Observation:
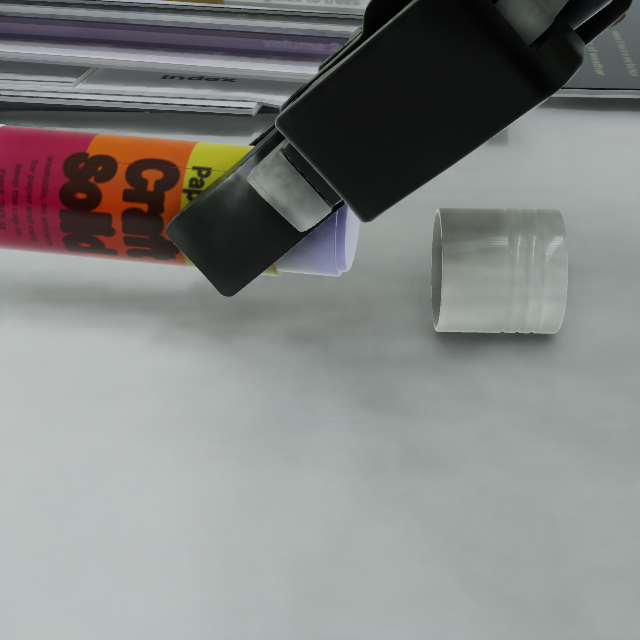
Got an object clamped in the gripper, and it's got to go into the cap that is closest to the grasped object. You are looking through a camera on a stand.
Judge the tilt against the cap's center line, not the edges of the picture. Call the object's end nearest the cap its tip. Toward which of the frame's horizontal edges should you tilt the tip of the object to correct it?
Toward the top edge
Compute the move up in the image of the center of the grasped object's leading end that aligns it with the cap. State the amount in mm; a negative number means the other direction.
-11.6
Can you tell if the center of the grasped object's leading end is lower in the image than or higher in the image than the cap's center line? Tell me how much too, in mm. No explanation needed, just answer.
11.6 mm higher
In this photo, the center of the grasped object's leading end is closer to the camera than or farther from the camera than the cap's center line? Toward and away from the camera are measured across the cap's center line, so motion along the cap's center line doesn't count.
closer
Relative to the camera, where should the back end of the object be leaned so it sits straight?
Toward the camera
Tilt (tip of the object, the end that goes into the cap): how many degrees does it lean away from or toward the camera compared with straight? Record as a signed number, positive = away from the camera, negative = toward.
-10°
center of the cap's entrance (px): [436, 269]
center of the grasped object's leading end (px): [353, 219]
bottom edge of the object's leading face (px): [348, 272]
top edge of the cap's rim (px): [437, 211]
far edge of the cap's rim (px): [431, 268]
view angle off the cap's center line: 85 degrees
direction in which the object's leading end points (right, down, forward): [0.98, 0.10, -0.15]
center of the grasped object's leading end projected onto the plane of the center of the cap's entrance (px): [440, 219]
